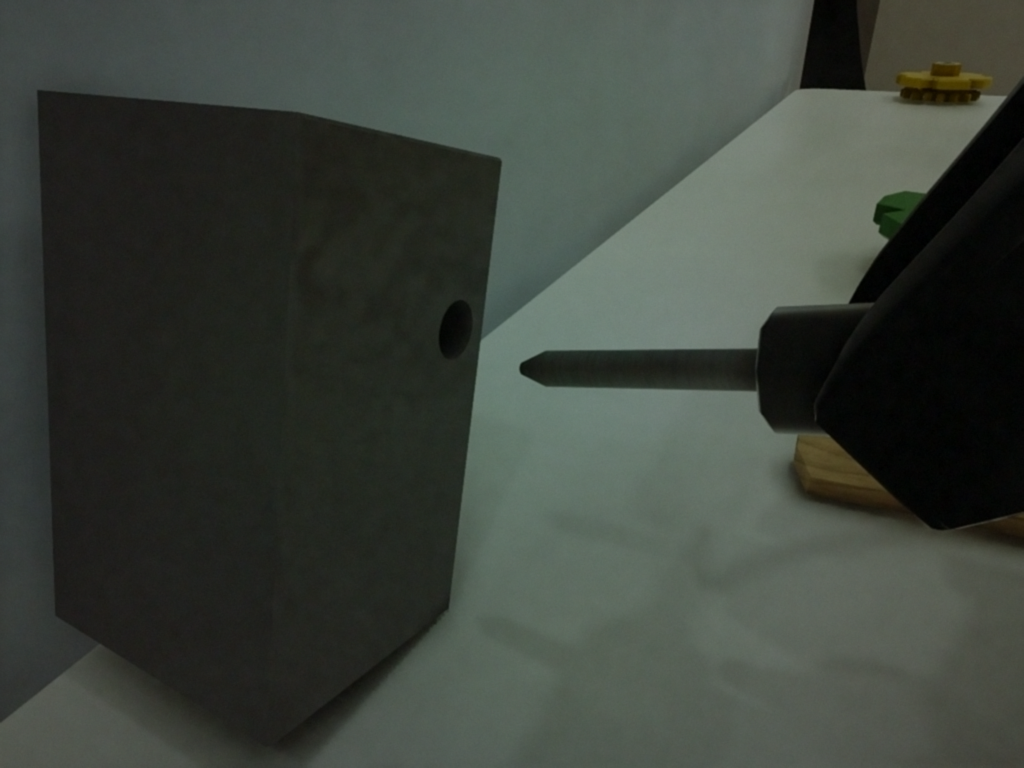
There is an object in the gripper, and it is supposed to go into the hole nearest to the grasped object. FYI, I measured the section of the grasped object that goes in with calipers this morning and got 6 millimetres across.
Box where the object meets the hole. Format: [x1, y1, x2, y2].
[340, 170, 740, 570]
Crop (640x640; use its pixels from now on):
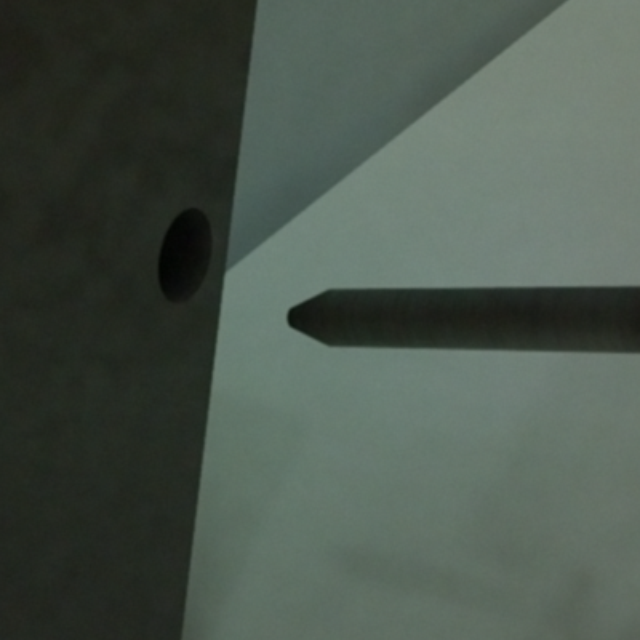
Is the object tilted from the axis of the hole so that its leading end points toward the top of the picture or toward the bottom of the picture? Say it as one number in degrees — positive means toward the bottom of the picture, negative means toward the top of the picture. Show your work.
Leading end at [290, 317]
30 mm back along its center line: [571, 319]
If it were straight, that would be at [572, 388]
The difference has a component of 66.3 px toward the top of the picture
At about 10.91 px/mm, that's 66.3 / 10.91 = 6.1 mm
Its back end leans asin(6.1 / 30) = 12° that way, so its leading end points toward the bottom of the picture
So: 12
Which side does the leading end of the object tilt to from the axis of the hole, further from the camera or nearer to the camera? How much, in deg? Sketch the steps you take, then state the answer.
If it were straight, the object would be seen about 64° from end-on
It's seen about 58° from end-on
Its back end leans 64 - 58 = 6° nearer to the camera, so its leading end points further from the camera
So: 6° further
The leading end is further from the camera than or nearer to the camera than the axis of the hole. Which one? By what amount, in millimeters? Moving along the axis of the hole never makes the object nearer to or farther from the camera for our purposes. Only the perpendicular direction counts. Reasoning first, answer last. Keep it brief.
Leading end at [290, 317], hole at [186, 256]
Gap along the axis ≈ 12.2 mm
Pushed straight in, it lands at [192, 293]
Its miss has a component of 15.0 px further from the camera
Scale that way ≈ 4.78 px/mm
Offset = 15.0 / 4.78 = 3.1 mm
So: 3.1 mm further
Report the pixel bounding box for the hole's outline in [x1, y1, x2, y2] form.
[157, 207, 212, 303]
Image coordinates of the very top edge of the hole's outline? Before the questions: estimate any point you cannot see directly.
[197, 208]
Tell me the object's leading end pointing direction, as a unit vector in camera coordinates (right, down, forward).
[-0.84, -0.02, 0.54]
